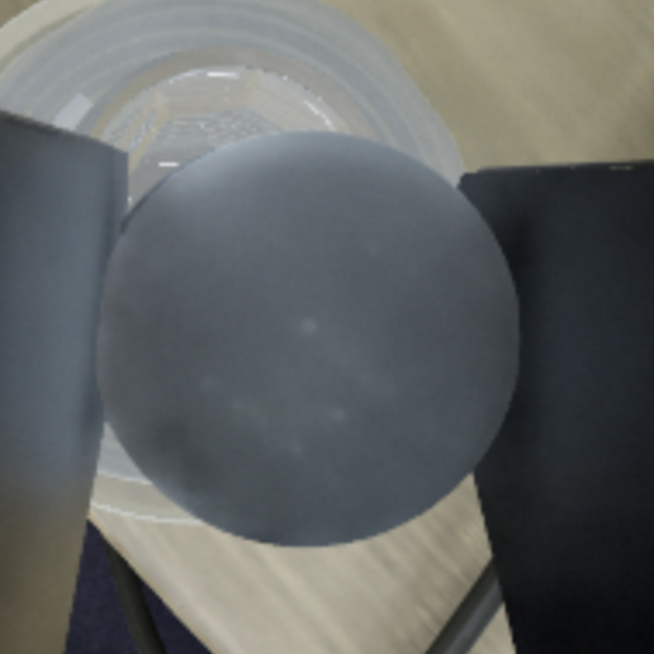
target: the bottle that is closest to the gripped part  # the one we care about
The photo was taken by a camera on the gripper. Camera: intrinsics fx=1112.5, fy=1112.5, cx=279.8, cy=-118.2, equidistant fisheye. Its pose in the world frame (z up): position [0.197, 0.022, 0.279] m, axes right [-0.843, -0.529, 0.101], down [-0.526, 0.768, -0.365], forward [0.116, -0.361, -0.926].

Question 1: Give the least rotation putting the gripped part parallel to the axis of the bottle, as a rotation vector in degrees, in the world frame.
[1, 0, 0]
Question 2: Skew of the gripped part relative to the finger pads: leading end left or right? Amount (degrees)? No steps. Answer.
0°
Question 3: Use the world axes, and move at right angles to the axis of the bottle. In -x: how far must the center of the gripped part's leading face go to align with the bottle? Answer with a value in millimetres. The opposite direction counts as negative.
-8.6
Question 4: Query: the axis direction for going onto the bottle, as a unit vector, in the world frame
[0.00, 0.00, -1.00]
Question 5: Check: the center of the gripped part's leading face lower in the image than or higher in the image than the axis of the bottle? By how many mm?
10.3 mm lower
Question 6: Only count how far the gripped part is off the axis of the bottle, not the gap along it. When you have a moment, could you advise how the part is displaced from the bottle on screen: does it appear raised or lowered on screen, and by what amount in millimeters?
Lowered, 10.3 mm
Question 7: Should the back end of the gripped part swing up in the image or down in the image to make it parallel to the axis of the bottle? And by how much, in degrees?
0°
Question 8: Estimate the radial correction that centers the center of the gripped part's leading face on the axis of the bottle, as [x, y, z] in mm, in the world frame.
[8.6, -6.8, 0.0]
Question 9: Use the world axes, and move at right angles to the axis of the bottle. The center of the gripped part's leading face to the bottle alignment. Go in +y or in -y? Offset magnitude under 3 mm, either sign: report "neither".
-y
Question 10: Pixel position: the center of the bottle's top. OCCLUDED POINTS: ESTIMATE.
(235, 200)
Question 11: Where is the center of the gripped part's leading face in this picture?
(292, 334)
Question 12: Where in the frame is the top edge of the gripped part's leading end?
(292, 135)
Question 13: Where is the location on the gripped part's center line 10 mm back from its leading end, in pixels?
(309, 339)
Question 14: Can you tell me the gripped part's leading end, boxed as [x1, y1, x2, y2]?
[88, 136, 489, 528]
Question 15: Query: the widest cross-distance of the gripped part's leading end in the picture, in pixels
403
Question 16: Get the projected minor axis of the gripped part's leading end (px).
392
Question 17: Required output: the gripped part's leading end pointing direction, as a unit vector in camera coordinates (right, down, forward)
[-0.09, 0.36, 0.93]
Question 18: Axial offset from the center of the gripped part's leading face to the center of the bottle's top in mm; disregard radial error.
Unclear from nearly end-on: about 2 to 13 mm. A look from the side would help.
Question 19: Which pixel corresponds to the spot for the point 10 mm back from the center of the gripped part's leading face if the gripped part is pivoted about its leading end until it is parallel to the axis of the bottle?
(311, 338)
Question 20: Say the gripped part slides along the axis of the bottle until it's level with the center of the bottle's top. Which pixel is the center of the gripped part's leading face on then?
(281, 331)
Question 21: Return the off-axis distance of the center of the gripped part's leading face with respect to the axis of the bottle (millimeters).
10.9
